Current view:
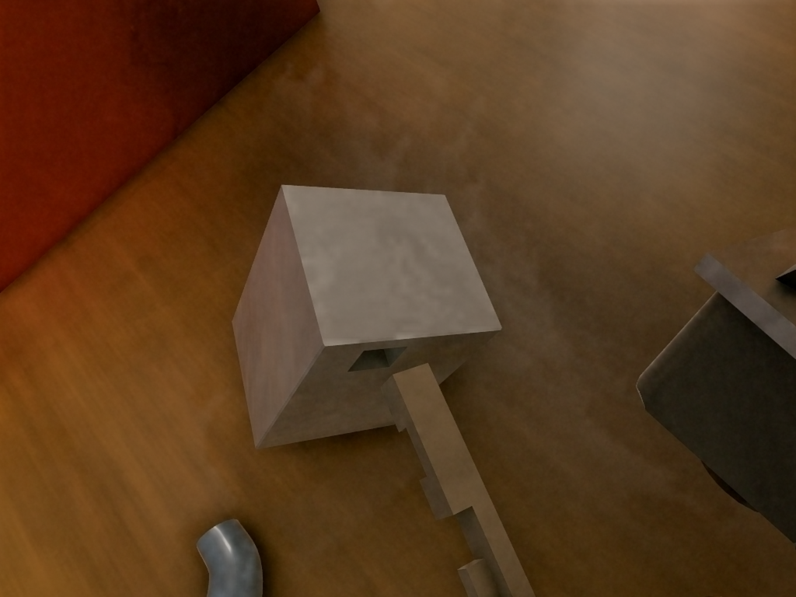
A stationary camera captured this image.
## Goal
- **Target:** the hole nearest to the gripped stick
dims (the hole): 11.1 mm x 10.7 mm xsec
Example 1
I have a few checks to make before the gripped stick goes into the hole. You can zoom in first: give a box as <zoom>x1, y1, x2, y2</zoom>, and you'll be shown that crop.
<zoom>310, 270, 570, 530</zoom>
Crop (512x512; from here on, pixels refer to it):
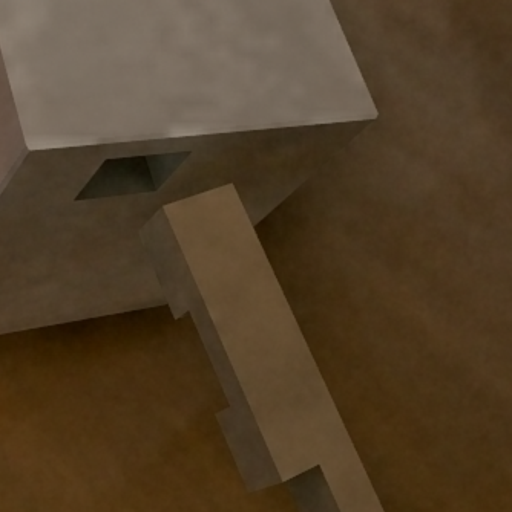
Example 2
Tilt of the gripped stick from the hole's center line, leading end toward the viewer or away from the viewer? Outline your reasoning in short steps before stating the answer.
If it were straight, the gripped stick would be seen about 72° from end-on
It's seen about 79° from end-on
Its rear end leans 79 - 72 = 7° away from the viewer, so its leading end points toward the viewer
Answer: Toward
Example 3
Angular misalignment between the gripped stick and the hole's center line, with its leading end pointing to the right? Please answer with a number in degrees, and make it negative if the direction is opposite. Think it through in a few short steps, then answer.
Leading end at [184, 207]
30 mm back along its center line: [297, 463]
If it were straight, that would be at [271, 473]
The difference has a component of 28.9 px to the right
At about 9.6 px/mm, that's 28.9 / 9.6 = 3.0 mm
Its rear end leans asin(3.0 / 30) = 6° that way, so its leading end points to the left
Answer: -6
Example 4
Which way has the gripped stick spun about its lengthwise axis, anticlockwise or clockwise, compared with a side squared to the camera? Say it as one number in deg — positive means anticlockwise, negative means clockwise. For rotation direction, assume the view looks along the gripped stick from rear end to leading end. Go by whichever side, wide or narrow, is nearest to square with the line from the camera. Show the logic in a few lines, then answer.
Across its leading end, its midline runs from [149, 219] to [218, 196]
Square to the camera, that would run from [147, 223] to [221, 191]
So it's rolled about 27° clockwise
Answer: -27
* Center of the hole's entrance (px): [132, 176]
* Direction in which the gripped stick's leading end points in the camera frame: [-0.40, -0.86, 0.31]
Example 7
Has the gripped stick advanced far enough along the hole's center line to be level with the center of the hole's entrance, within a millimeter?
No
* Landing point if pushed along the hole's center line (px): [171, 167]
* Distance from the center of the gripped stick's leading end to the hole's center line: 4.7 mm
